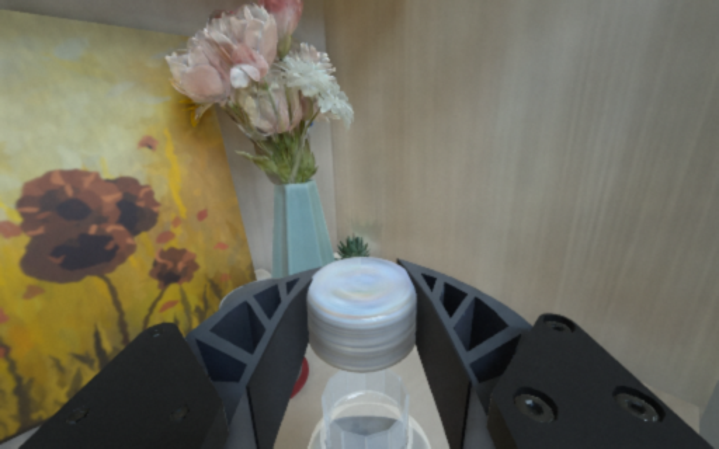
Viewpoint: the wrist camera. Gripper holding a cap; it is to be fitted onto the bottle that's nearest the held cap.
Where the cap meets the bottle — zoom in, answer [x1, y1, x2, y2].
[230, 219, 460, 449]
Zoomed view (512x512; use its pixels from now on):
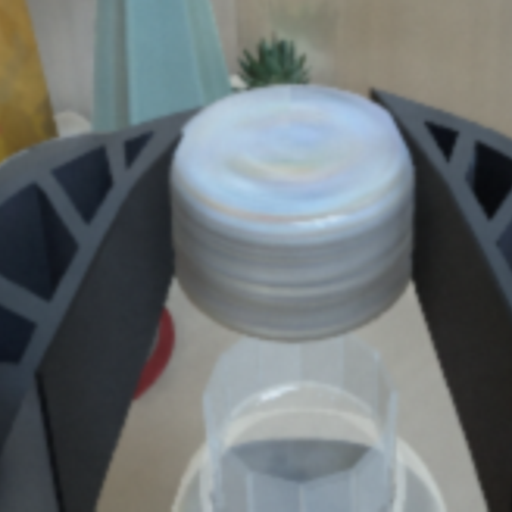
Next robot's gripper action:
Swing the cap's top 4° further from the camera, pivoting on its lower end. Move the cap 3 mm nearer to the camera. Then push it straight on.
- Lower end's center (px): [294, 243]
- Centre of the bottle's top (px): [299, 393]
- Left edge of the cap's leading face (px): [173, 246]
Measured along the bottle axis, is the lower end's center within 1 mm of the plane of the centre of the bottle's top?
No
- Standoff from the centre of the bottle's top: 31 mm
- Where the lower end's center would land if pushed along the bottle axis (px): [299, 380]
